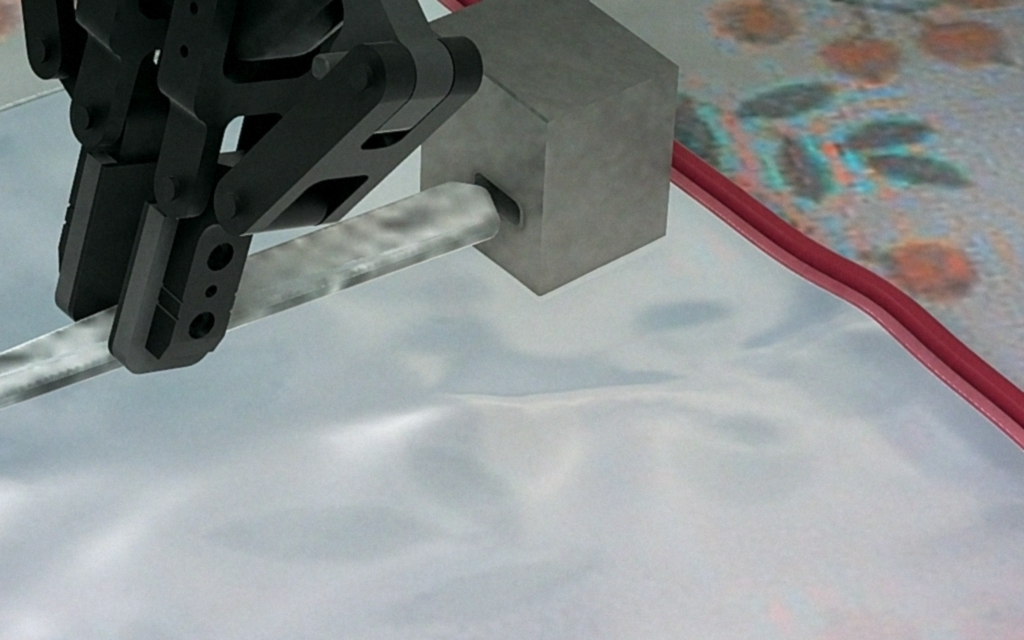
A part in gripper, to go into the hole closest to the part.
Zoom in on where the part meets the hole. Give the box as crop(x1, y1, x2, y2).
crop(230, 10, 570, 350)
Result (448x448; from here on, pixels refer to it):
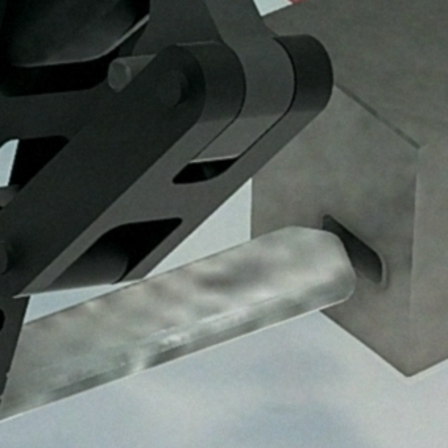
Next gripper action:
Tilt the part's rear end 3° down in the image and 3° away from the camera, pivoting on its leading end. Roll it 15° counterclockwise, as seen from its rear end. Then slide it straight in.
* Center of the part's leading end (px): (343, 251)
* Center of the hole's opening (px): (352, 249)
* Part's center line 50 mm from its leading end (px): (100, 341)
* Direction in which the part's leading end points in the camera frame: [0.78, -0.31, 0.54]
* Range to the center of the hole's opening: 76.4 cm
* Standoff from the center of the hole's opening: 1.6 mm
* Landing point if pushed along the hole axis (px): (350, 248)
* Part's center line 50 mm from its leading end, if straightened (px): (98, 357)
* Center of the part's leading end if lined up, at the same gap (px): (344, 252)
